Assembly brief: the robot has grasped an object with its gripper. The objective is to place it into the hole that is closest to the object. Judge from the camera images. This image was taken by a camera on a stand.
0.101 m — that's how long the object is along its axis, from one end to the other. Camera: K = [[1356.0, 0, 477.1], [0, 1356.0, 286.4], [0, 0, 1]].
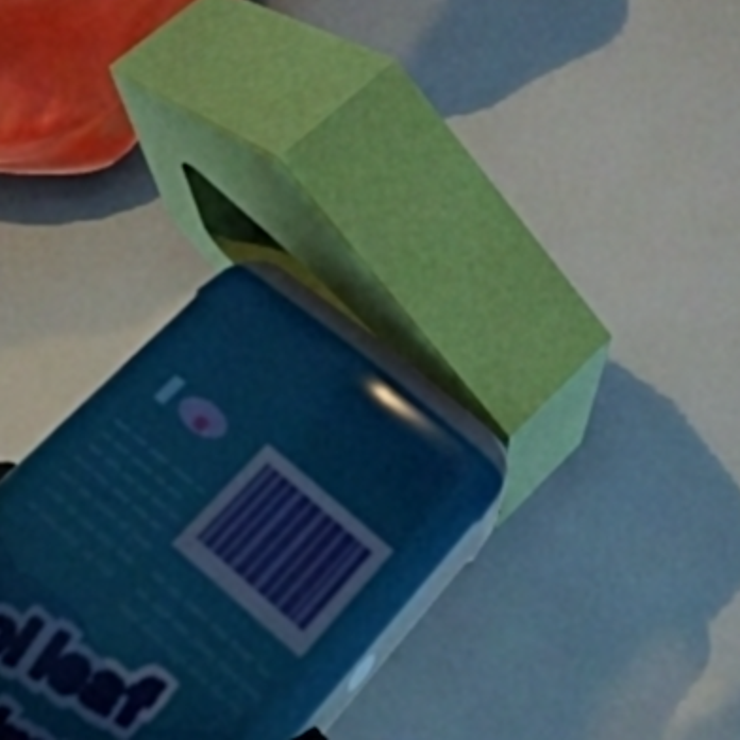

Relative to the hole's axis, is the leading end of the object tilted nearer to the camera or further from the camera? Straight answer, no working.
further

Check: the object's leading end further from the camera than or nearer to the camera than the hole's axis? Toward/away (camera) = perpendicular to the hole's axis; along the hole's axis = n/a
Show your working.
Leading end at (382, 377), hole at (310, 310)
Gap along the axis ≈ 3.7 mm
Pushed straight in, it lands at (398, 362)
Its miss has a component of 29.2 px nearer to the camera
Scale that way ≈ 1.26 px/mm
Offset = 29.2 / 1.26 = 23.2 mm
Answer: nearer

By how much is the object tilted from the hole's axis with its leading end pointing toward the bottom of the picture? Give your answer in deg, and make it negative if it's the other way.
-4
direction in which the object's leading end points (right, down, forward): [0.63, -0.67, 0.40]
